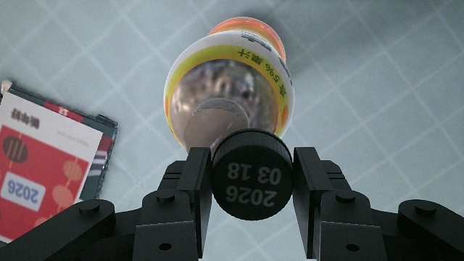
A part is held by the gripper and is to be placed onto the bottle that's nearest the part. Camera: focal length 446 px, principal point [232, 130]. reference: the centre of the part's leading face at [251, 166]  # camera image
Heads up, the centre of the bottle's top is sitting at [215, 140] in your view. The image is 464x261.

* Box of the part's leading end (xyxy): [211, 127, 292, 202]
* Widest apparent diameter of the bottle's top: 64 px
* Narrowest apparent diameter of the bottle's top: 60 px
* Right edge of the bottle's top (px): [246, 146]
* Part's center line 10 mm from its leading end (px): [252, 177]
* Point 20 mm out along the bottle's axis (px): [208, 159]
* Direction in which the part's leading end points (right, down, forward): [0.03, -0.31, 0.95]
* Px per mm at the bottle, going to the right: 2.6
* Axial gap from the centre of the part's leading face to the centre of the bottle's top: 6.1 mm
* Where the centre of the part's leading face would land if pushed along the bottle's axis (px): [252, 160]
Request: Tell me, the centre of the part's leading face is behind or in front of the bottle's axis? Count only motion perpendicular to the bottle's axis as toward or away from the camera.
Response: Behind
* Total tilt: 3°
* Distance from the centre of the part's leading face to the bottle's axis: 16.6 mm
